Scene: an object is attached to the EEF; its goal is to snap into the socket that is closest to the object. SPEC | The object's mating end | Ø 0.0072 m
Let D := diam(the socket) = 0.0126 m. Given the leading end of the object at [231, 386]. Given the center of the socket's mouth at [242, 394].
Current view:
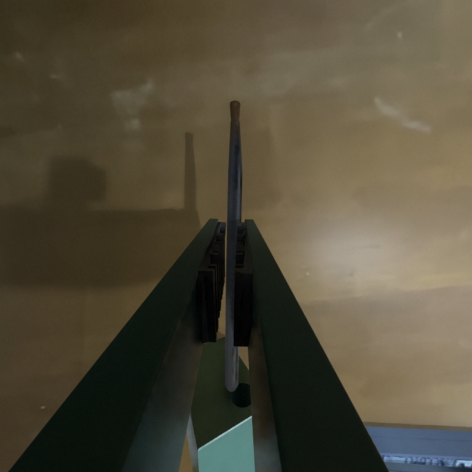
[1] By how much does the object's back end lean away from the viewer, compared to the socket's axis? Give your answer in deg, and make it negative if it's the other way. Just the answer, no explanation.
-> 0

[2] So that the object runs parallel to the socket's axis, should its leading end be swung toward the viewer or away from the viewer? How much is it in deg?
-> 0°

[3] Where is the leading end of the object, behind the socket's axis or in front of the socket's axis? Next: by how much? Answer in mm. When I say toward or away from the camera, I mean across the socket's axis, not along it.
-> behind, 2.7 mm

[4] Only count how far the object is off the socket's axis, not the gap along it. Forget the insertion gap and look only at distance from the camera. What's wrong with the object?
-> Too far from the camera.

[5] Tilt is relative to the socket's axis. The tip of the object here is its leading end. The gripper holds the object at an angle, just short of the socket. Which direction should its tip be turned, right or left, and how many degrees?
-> Right, 3 degrees
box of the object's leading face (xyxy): [225, 381, 237, 393]
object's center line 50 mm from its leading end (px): [232, 295]
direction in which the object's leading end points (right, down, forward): [-0.01, 1.00, 0.07]
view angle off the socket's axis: 43°
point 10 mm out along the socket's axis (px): [241, 376]
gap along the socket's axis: 1.8 mm
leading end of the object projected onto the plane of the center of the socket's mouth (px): [231, 390]
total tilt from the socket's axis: 3°
